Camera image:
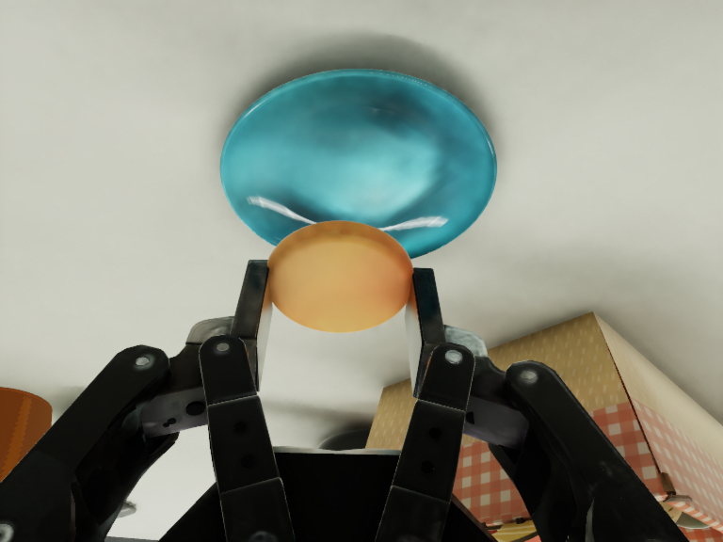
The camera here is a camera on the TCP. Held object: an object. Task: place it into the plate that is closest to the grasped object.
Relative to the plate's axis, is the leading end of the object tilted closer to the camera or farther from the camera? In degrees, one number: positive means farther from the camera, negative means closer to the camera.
9.9

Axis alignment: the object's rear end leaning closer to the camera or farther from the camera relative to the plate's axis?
Closer

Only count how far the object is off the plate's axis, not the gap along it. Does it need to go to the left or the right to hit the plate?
right

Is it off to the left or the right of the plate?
left

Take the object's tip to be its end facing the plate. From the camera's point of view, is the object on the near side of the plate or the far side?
The near side.
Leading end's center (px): (339, 271)
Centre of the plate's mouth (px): (356, 186)
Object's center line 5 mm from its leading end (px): (339, 282)
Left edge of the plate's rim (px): (223, 182)
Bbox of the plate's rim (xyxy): [225, 77, 491, 263]
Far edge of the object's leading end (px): (339, 317)
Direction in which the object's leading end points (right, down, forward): [0.00, -0.71, 0.71]
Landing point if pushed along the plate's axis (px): (343, 184)
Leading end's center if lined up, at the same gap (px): (355, 273)
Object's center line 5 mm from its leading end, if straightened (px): (339, 284)
